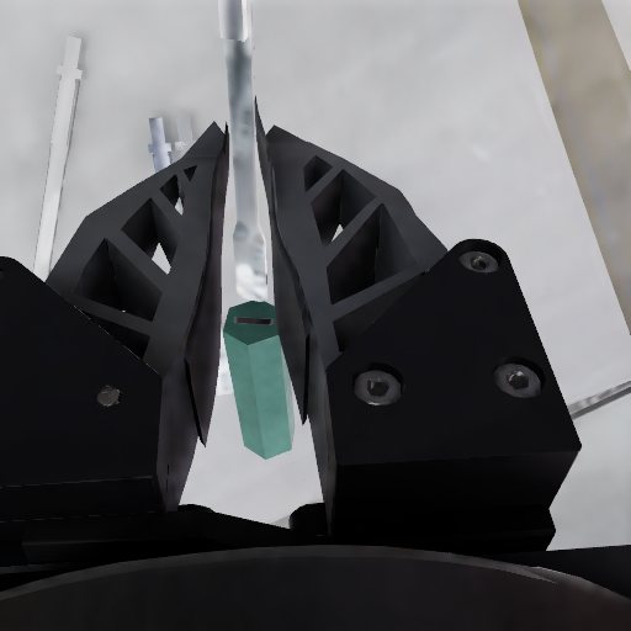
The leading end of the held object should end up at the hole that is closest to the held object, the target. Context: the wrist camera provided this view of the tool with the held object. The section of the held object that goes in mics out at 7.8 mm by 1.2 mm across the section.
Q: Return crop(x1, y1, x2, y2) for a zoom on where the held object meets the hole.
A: crop(200, 170, 370, 340)
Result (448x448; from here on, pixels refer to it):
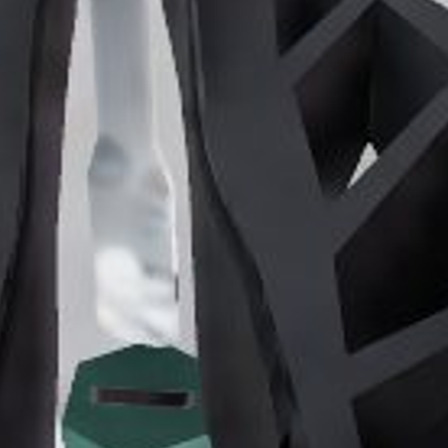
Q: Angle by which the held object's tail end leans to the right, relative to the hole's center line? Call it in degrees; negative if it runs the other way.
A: 3
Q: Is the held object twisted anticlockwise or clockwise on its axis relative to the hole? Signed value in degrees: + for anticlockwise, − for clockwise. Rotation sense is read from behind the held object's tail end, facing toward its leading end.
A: -10
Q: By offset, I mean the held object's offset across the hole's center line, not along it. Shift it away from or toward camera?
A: Toward
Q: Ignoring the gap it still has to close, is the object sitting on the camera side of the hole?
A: No
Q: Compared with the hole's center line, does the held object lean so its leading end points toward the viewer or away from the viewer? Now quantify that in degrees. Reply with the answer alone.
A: toward, 1°
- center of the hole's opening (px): (141, 397)
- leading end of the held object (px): (138, 340)
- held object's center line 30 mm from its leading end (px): (123, 78)
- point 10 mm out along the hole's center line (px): (130, 321)
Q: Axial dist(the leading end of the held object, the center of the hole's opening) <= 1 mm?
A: no
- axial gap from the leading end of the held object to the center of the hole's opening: 0.0031 m
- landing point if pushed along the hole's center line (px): (141, 363)
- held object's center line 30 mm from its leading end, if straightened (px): (102, 83)
